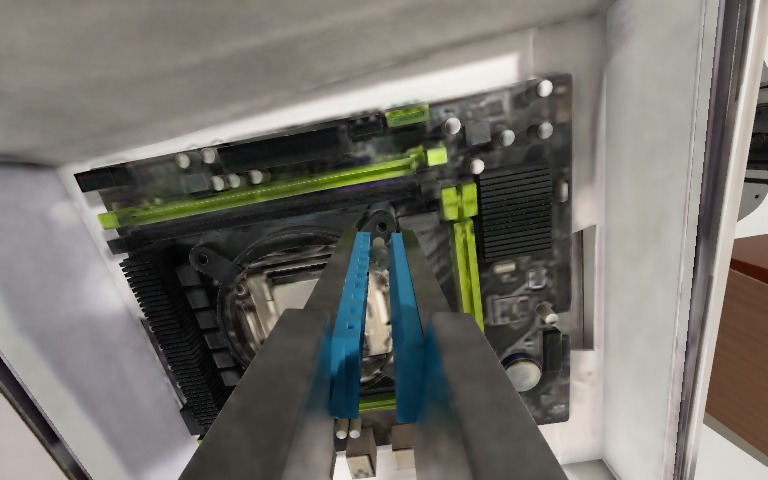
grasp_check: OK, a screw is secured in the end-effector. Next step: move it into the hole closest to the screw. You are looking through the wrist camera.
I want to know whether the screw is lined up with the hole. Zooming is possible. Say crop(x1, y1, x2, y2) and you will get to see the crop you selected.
crop(350, 200, 450, 300)
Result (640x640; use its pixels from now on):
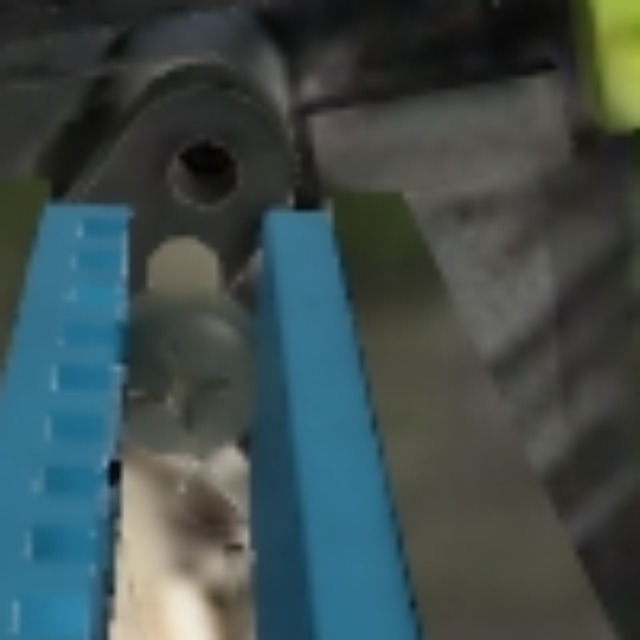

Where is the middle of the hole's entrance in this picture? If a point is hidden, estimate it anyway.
x=205, y=173

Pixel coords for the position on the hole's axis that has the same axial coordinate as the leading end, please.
x=202, y=260

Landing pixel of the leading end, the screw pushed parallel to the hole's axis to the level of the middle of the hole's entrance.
x=190, y=181

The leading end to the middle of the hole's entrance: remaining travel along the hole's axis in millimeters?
Can't tell exactly when looking along the axis: probably 9 to 22 mm. A side view would help.

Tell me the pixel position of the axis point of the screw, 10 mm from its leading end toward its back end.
x=181, y=343

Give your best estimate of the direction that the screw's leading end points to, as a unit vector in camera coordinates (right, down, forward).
[-0.01, -0.37, 0.93]

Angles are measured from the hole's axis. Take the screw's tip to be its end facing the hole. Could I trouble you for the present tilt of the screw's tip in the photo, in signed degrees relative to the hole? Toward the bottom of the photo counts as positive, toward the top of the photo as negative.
-4°

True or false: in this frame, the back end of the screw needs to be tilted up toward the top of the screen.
True

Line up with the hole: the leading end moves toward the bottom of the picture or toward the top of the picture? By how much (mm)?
1 mm up

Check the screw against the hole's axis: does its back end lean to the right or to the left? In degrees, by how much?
1° right

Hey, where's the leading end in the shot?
x=184, y=269

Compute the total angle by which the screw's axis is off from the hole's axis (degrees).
4
